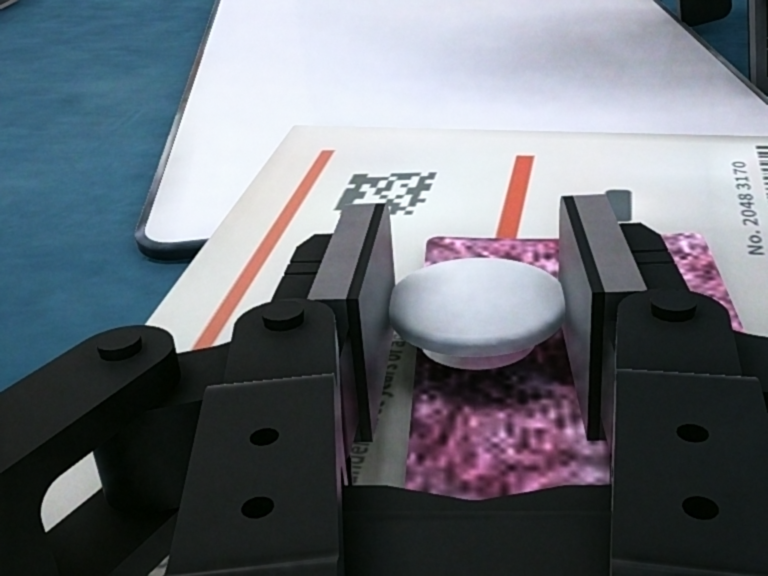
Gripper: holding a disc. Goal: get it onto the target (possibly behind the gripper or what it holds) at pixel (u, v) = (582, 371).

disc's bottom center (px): (477, 338)
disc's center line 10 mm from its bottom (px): (475, 285)
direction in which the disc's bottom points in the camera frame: [0.08, 0.89, 0.44]
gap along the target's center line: 3.4 mm
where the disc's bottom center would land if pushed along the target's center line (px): (477, 354)
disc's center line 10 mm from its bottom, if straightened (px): (476, 289)
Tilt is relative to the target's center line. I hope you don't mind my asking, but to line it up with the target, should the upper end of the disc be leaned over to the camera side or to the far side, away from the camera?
Camera side
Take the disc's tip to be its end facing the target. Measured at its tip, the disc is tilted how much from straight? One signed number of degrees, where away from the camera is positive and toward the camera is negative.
-8.0°
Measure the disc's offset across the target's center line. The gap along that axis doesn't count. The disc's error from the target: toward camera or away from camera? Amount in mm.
Away from camera, 3.6 mm.
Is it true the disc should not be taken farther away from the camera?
Yes
